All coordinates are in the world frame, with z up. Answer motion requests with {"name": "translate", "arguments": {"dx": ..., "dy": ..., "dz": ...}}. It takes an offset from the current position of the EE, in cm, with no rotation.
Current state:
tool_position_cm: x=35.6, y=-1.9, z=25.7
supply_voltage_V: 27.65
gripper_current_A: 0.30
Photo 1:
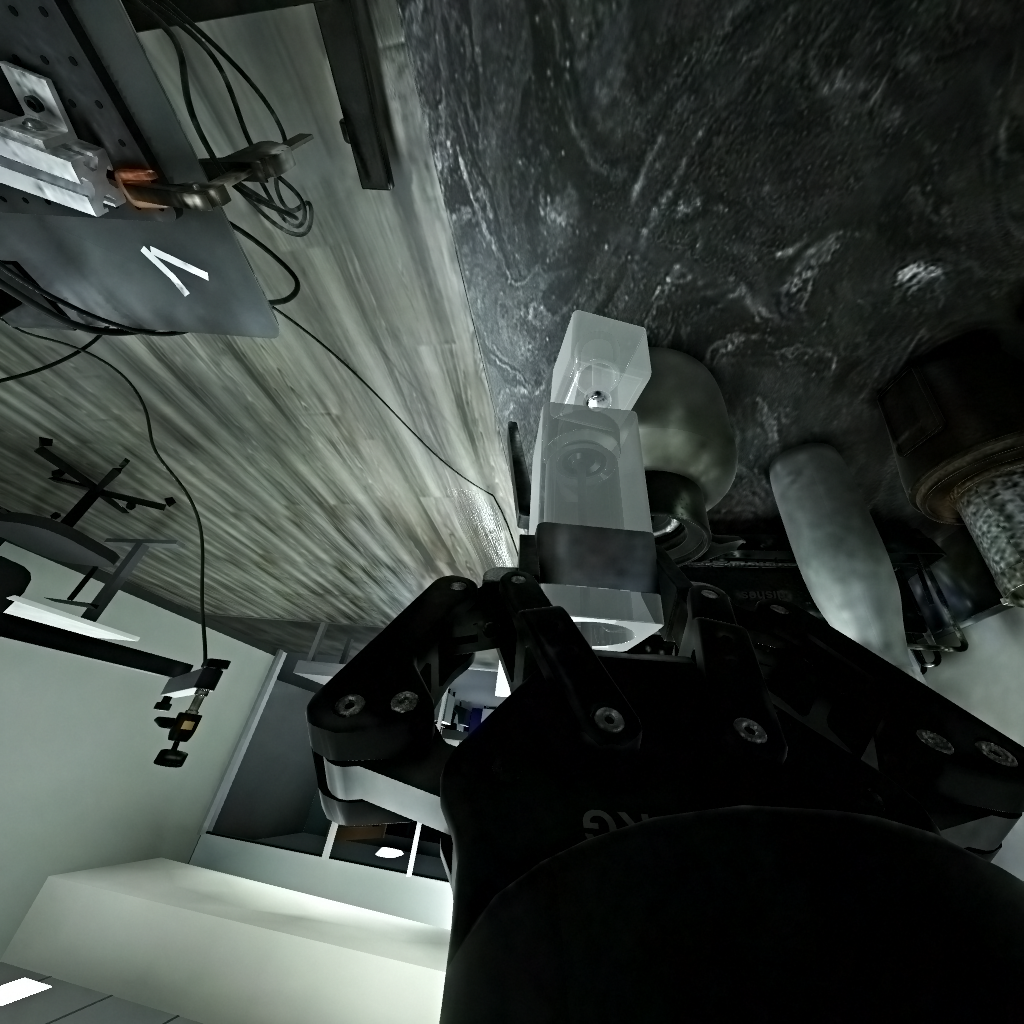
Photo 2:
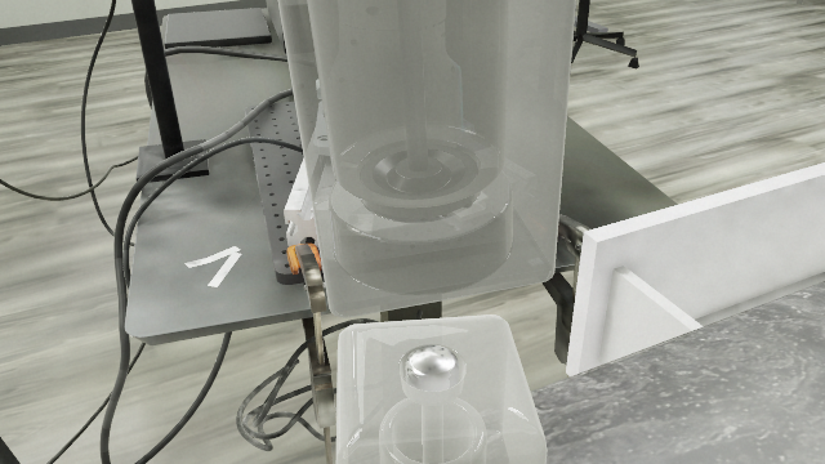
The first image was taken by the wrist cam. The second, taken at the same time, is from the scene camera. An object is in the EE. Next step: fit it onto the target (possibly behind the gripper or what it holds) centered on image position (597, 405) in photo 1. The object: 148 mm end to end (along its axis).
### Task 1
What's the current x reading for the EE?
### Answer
35.6 cm
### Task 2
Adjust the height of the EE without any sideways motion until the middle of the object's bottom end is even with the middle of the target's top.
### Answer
{"name": "translate", "arguments": {"dx": 0.0, "dy": 0.0, "dz": -2.8}}
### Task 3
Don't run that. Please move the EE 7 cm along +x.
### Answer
{"name": "translate", "arguments": {"dx": 7.0, "dy": 0.0, "dz": 0.0}}
